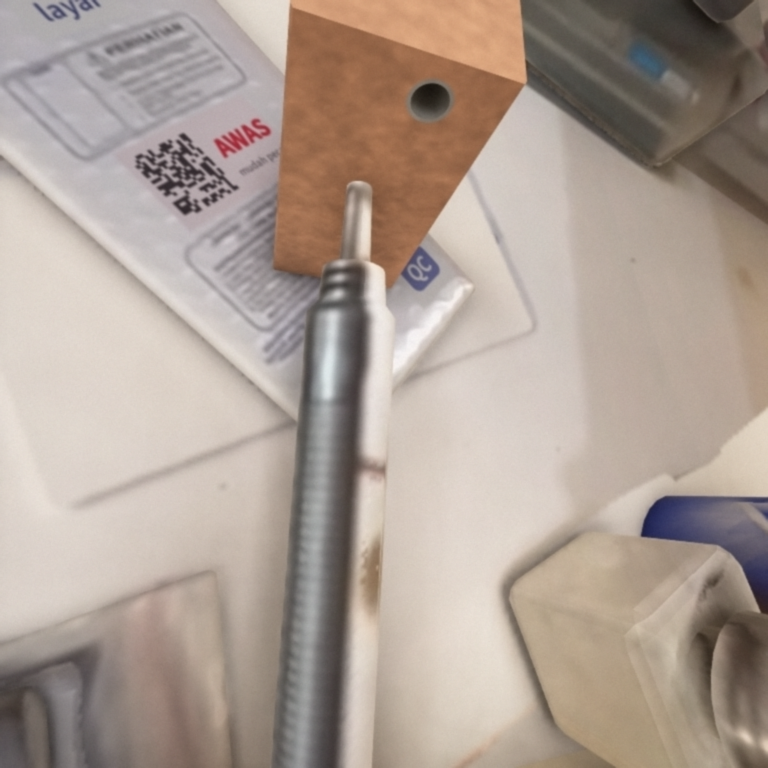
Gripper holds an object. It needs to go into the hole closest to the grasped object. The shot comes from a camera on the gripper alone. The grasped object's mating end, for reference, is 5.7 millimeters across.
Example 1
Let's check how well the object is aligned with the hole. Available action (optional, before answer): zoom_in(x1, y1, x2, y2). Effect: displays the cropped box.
zoom_in(220, 0, 530, 310)
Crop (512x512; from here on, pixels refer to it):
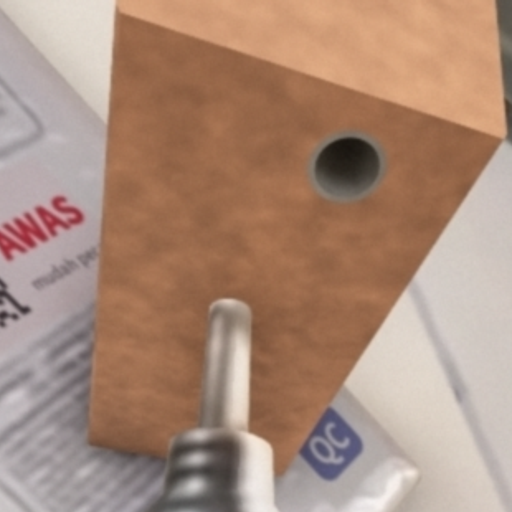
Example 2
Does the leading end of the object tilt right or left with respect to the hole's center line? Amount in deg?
2° right
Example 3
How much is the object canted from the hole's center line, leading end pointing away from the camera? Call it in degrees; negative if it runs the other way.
-8
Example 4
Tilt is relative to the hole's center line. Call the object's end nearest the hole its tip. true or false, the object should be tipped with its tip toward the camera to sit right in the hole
false
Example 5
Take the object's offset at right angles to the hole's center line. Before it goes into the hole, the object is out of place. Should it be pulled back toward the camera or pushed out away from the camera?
Pulled back
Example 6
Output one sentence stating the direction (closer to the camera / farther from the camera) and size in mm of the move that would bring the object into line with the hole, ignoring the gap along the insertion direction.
Move it 12.3 mm closer to the camera.
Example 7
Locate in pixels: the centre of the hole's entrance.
(347, 168)
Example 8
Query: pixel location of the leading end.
(230, 311)
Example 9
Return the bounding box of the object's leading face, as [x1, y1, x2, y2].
[209, 298, 251, 323]
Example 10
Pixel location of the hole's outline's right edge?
(379, 169)
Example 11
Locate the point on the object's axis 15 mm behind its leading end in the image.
(222, 431)
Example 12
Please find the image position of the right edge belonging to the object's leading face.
(251, 312)
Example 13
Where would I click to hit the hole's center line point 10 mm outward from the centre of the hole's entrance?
(347, 247)
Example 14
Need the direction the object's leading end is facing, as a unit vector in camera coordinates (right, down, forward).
[0.06, -0.99, 0.11]
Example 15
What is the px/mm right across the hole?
9.6
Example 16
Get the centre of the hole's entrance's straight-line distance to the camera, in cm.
8.6 cm
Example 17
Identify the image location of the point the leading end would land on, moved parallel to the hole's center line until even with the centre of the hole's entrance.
(232, 260)
